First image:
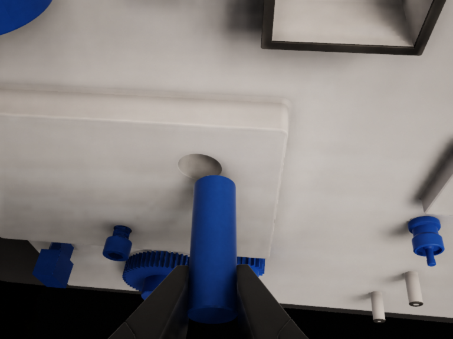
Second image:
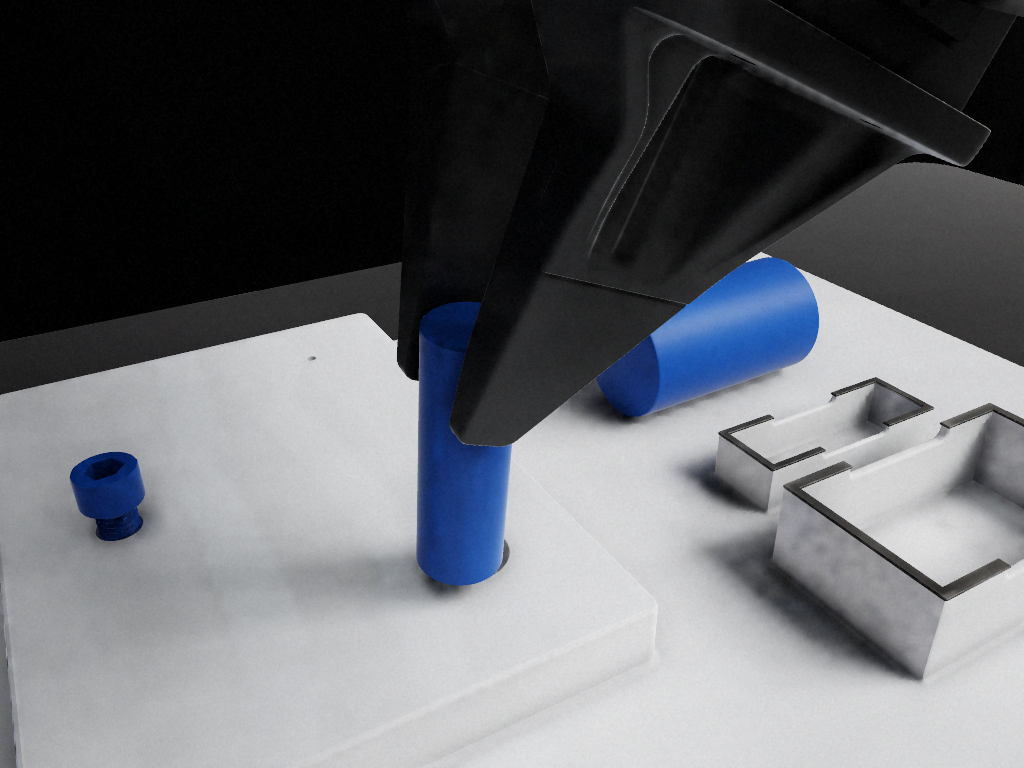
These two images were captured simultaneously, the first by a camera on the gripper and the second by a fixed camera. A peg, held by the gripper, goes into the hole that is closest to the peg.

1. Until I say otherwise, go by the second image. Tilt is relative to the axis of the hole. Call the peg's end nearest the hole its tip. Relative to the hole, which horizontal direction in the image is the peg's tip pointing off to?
Left
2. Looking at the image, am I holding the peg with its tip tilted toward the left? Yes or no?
Yes
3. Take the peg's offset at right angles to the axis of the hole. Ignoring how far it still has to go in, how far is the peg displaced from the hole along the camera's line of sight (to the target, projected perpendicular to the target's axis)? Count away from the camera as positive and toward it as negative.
-7.5 mm
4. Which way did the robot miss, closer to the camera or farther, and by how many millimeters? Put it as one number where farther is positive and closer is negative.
-7.5 mm
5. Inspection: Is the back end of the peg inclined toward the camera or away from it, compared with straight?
The back end is inclined 4° toward the camera.
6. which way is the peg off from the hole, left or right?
left
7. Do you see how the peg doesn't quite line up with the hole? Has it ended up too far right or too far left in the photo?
It's ended up too far left.
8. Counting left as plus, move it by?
-1.4 mm
